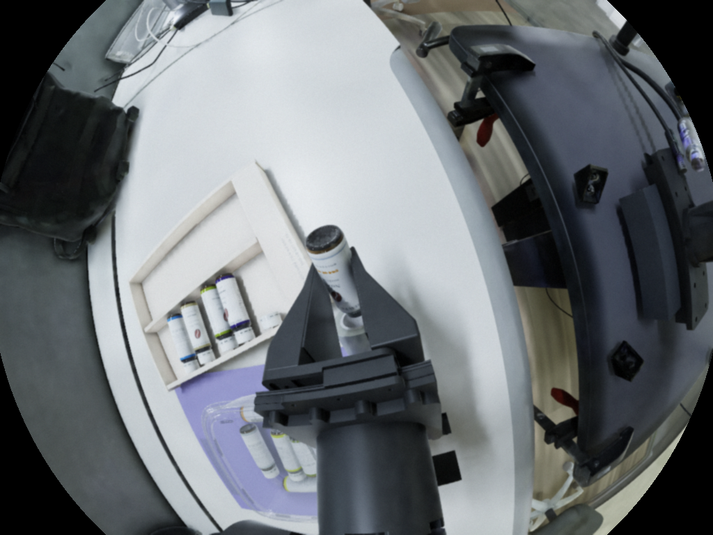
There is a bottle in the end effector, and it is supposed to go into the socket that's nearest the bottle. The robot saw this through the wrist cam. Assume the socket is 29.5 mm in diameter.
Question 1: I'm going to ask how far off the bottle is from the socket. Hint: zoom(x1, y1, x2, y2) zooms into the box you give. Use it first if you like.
zoom(260, 200, 450, 390)
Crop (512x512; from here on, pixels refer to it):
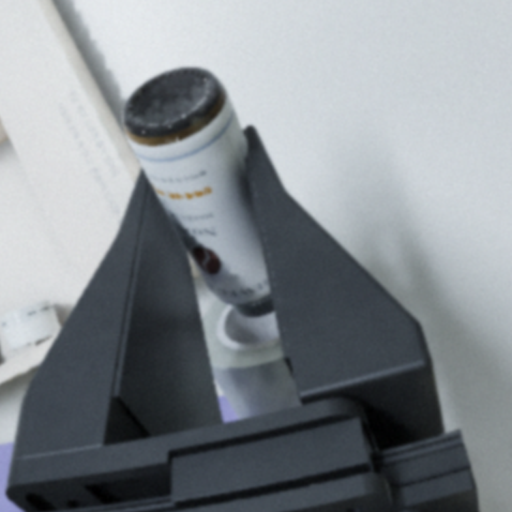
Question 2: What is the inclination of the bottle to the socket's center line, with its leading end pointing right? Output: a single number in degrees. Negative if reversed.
-1
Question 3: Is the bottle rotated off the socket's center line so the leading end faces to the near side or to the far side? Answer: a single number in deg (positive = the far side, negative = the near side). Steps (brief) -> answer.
If it were straight, the bottle would be seen about 60° from end-on
It's seen about 40° from end-on
Its rear end leans 60 - 40 = 20° to the near side, so its leading end points to the far side
=> 20
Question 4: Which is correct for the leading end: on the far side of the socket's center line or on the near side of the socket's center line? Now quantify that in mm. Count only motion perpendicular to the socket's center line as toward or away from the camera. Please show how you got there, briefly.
Leading end at [259, 291], socket at [269, 309]
Gap along the axis ≈ 10.1 mm
Pushed straight in, it lands at [272, 317]
Its miss has a component of 8.7 px to the near side
Scale that way ≈ 1.85 px/mm
Offset = 8.7 / 1.85 = 4.7 mm
=> Near side, 4.7 mm
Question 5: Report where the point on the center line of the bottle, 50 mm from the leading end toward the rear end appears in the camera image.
[199, 164]
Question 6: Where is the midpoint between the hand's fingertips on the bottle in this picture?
[209, 159]
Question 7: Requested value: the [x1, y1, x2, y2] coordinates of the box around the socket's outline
[224, 278, 316, 344]
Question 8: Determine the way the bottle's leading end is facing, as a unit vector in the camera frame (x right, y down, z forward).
[0.27, 0.69, 0.67]
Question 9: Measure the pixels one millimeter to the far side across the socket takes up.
1.8
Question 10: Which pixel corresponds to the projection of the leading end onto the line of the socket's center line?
[255, 283]
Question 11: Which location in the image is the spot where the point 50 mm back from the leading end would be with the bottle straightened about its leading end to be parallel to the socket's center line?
[180, 137]
